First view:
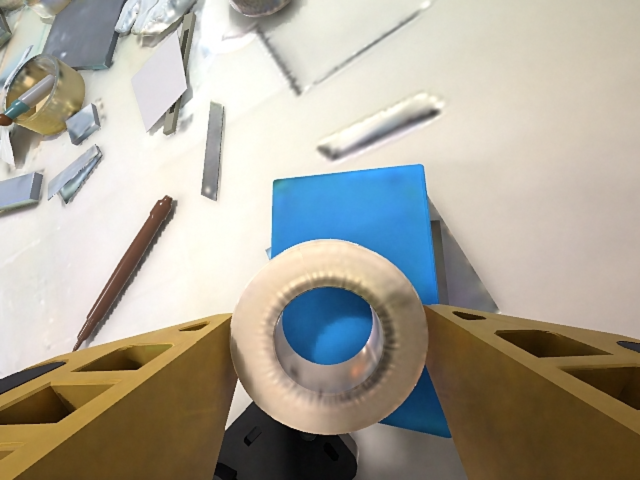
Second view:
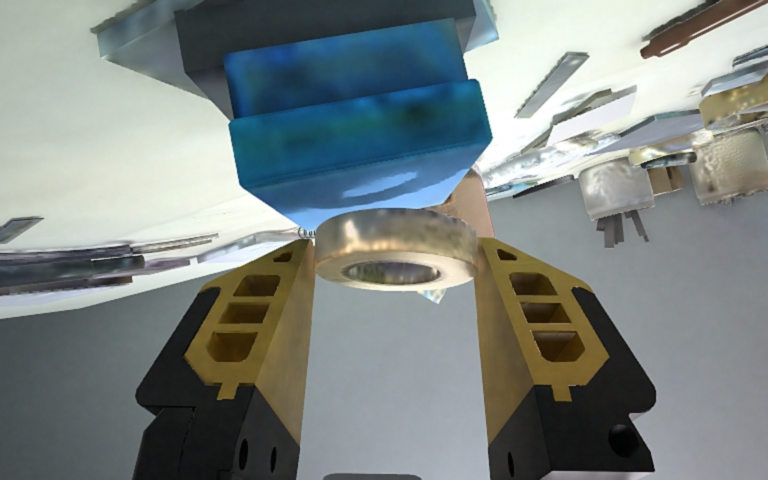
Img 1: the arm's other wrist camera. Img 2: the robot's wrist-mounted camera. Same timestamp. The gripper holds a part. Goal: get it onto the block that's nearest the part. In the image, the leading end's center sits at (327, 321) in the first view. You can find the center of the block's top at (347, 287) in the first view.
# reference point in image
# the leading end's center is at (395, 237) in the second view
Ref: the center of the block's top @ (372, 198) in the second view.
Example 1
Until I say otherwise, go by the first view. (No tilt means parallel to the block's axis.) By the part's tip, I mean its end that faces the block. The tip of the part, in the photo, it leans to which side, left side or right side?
left

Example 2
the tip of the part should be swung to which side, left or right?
right

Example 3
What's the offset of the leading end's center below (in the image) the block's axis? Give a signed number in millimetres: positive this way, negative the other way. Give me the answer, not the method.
+10.1

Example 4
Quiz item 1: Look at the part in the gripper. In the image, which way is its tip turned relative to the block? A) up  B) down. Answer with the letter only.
A
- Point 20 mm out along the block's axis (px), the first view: (339, 290)
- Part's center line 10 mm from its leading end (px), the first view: (328, 336)
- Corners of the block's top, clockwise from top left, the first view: (271, 178), (429, 159), (454, 439), (265, 411)
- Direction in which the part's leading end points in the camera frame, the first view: [0.00, -0.06, 1.00]
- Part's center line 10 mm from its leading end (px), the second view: (395, 265)
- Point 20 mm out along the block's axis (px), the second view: (384, 252)
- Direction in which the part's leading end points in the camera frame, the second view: [0.03, -0.95, 0.31]
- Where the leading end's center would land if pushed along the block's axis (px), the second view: (385, 190)
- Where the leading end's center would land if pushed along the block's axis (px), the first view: (336, 313)
